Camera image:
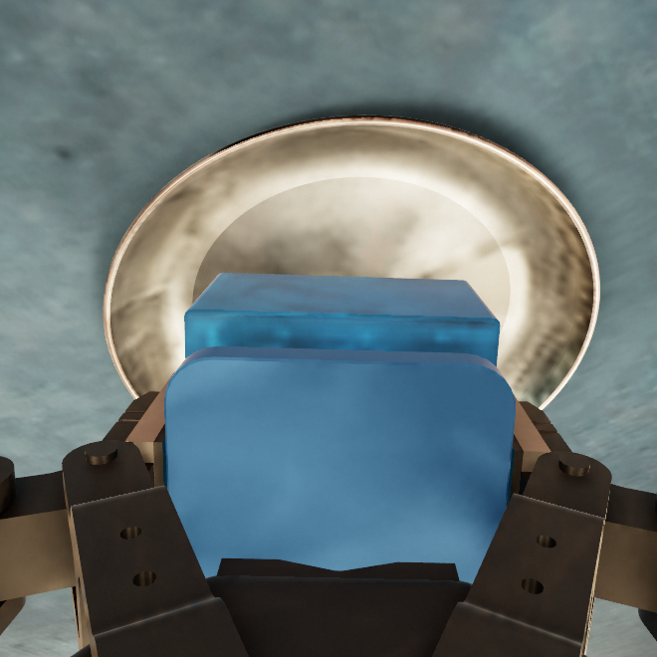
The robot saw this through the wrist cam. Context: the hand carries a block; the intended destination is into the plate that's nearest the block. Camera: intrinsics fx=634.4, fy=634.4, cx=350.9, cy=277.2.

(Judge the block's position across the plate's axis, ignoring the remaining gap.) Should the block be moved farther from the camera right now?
Yes
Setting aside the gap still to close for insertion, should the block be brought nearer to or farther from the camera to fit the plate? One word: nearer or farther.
farther
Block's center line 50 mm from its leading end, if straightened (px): (351, 584)
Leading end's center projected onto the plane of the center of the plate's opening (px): (336, 344)
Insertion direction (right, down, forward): [-0.06, -0.63, 0.78]
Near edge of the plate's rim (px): (341, 125)
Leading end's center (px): (339, 392)
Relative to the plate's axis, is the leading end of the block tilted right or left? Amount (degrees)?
Right, 1.4°
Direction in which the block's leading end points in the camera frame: [-0.01, -0.23, 0.97]
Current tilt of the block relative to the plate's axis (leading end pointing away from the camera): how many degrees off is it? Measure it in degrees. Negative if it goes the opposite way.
25.8
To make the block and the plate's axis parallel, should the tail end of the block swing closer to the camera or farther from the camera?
Farther
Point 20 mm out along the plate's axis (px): (361, 399)
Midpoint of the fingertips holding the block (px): (339, 416)
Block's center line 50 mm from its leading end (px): (337, 502)
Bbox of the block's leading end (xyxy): [217, 271, 468, 502]
